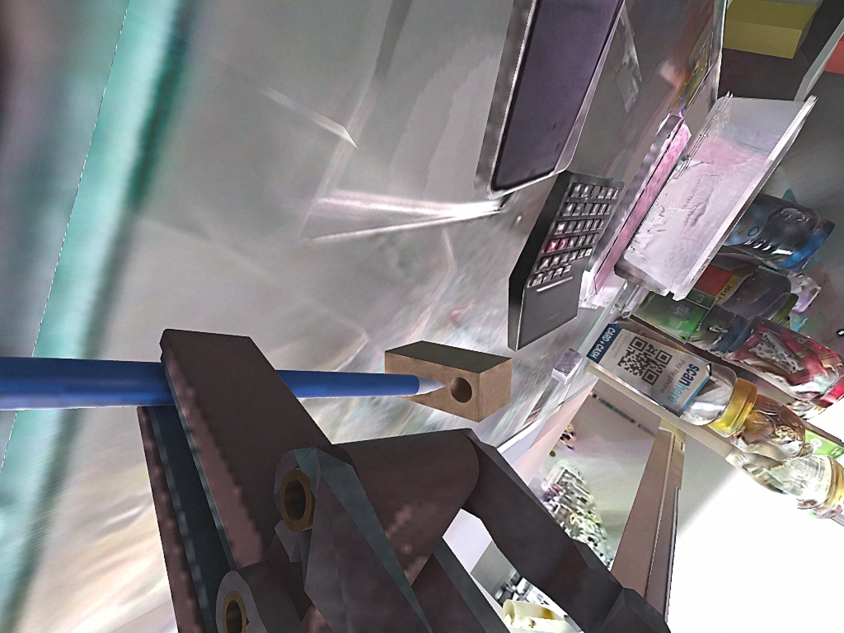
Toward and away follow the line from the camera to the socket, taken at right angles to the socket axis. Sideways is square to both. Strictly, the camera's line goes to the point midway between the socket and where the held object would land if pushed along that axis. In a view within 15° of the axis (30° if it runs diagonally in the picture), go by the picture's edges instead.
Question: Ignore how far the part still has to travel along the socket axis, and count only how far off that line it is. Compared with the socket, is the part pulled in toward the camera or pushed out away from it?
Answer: Pulled in
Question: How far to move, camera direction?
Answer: 9.1 mm away from the camera.
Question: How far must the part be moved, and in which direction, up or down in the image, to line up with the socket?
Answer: 5.1 mm down
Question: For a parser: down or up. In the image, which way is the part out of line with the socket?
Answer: up
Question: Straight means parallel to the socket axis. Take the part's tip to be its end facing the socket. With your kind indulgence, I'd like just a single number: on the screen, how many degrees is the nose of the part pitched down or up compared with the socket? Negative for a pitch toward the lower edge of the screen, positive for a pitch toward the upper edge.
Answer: -14.4°
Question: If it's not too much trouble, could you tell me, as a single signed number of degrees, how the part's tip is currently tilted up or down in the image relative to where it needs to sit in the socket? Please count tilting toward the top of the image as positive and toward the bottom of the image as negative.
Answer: -14.4°
